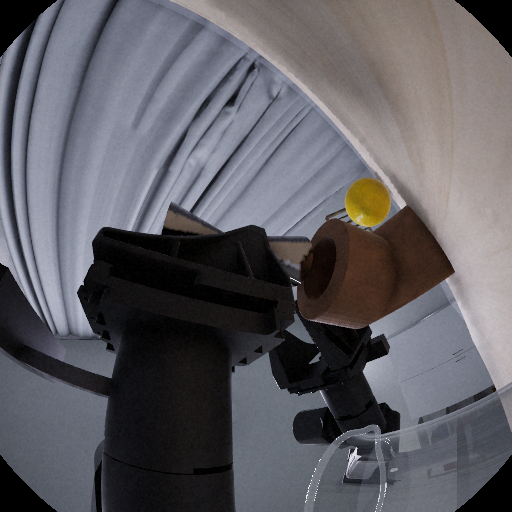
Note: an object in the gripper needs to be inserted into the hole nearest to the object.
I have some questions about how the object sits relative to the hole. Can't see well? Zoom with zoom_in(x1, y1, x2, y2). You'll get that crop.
zoom_in(150, 80, 410, 340)
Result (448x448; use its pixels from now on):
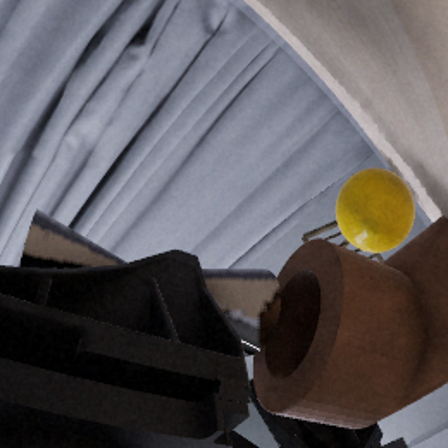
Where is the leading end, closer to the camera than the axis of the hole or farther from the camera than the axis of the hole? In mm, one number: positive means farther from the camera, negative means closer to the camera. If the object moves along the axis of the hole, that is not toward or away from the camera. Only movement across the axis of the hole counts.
29.2
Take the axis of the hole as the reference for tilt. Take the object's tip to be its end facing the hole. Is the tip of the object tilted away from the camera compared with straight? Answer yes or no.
yes
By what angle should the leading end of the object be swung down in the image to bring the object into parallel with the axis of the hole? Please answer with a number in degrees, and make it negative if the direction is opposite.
2
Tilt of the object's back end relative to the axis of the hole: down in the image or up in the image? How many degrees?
2 degrees down
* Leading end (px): (253, 312)
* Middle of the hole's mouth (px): (290, 323)
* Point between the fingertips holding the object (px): (171, 275)
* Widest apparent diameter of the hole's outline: 114 px
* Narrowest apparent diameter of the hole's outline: 47 px
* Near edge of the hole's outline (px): (315, 331)
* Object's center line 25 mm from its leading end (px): (211, 300)
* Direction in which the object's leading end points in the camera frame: [0.90, 0.23, 0.37]
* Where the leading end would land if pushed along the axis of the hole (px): (268, 316)
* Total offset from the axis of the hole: 29.2 mm
